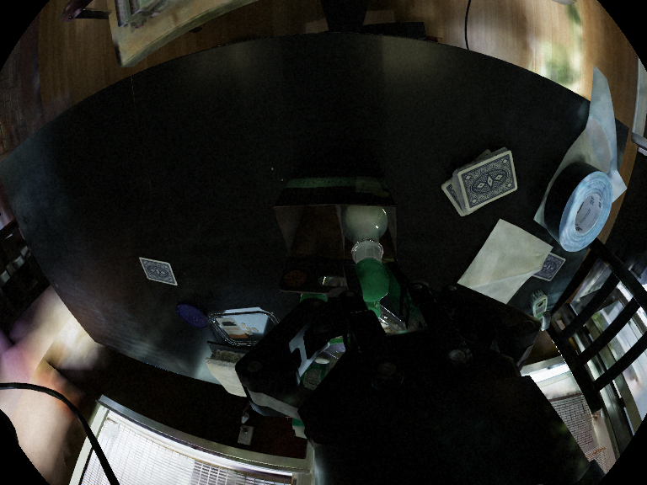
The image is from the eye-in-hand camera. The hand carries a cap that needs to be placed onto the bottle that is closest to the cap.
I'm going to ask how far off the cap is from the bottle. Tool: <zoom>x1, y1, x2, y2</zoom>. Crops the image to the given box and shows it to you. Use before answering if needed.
<zoom>320, 220, 420, 320</zoom>
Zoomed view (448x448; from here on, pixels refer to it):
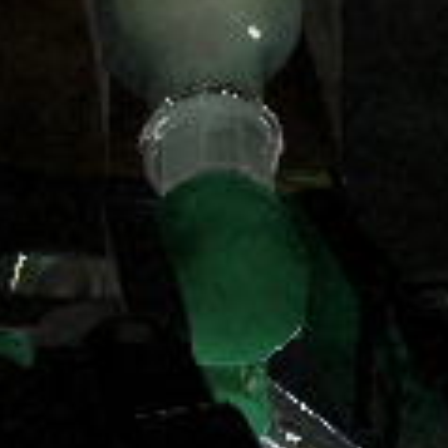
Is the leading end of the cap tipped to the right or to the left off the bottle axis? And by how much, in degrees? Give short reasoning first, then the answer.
Leading end at (214, 239)
10 mm back along its center line: (226, 273)
If it were straight, that would be at (218, 281)
The difference has a component of 8.2 px to the right
At about 6.43 px/mm, that's 8.2 / 6.43 = 1.3 mm
Its tail end leans asin(1.3 / 10) = 7° that way, so its leading end points to the left
So: 7° left
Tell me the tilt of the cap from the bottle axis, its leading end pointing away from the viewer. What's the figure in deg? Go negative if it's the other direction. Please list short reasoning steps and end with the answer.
If it were straight, the cap would be seen about 42° from end-on
It's seen about 35° from end-on
Its tail end leans 42 - 35 = 7° toward the viewer, so its leading end points away from the viewer
So: 7
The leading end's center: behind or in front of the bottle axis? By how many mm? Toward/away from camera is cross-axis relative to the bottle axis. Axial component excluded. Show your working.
Leading end at (214, 239), bottle at (217, 207)
Gap along the axis ≈ 12.6 mm
Pushed straight on, it lands at (210, 190)
Its miss has a component of 17.8 px toward the viewer
Scale that way ≈ 4.48 px/mm
Offset = 17.8 / 4.48 = 4.0 mm
So: 4.0 mm in front
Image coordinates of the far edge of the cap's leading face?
(221, 300)
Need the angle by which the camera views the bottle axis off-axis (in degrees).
40
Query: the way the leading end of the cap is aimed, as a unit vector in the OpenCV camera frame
[-0.03, -0.43, 0.90]
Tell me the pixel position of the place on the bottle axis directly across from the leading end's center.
(221, 256)
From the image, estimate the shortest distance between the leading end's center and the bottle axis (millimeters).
4.1
